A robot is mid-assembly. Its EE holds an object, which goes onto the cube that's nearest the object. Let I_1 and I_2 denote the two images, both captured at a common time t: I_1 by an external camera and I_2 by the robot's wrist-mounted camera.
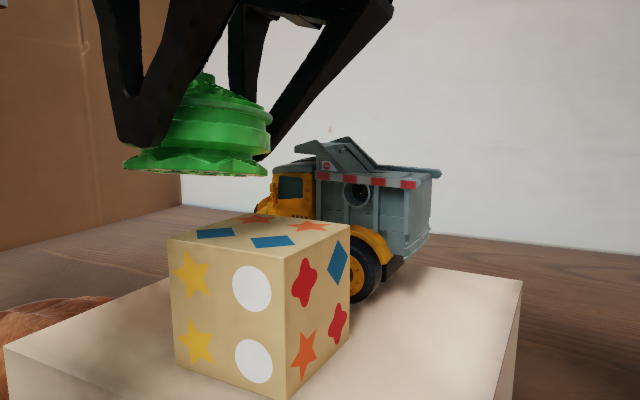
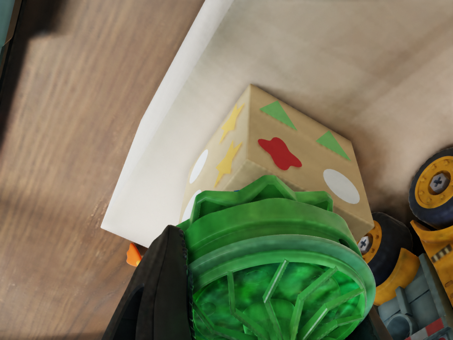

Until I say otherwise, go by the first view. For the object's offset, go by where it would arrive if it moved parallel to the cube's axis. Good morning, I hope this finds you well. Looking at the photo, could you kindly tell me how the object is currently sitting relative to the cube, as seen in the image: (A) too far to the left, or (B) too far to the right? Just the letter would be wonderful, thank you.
A
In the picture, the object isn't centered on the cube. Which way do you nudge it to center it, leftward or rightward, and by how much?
Rightward, 22.7 mm
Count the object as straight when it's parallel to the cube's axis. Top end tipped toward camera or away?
away
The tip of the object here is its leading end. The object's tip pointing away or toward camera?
toward
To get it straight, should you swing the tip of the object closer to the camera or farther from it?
farther
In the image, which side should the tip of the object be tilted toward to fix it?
Right
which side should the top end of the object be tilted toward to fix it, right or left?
left
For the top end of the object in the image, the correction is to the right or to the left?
left
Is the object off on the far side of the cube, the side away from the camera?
No
